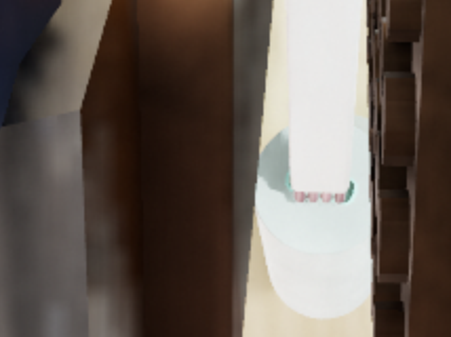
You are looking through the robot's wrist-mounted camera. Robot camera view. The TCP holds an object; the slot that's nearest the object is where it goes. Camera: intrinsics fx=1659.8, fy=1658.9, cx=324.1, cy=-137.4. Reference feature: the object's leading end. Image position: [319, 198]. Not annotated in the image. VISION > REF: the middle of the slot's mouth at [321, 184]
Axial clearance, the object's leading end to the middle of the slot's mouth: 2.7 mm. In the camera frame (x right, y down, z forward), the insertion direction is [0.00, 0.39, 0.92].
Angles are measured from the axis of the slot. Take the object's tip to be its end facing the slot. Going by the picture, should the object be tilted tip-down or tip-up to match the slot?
tip-up

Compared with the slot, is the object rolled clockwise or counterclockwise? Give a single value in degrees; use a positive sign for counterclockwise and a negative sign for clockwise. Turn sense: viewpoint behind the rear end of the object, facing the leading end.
13

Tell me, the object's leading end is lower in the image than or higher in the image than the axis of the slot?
lower

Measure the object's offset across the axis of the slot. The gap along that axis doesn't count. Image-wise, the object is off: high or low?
Low
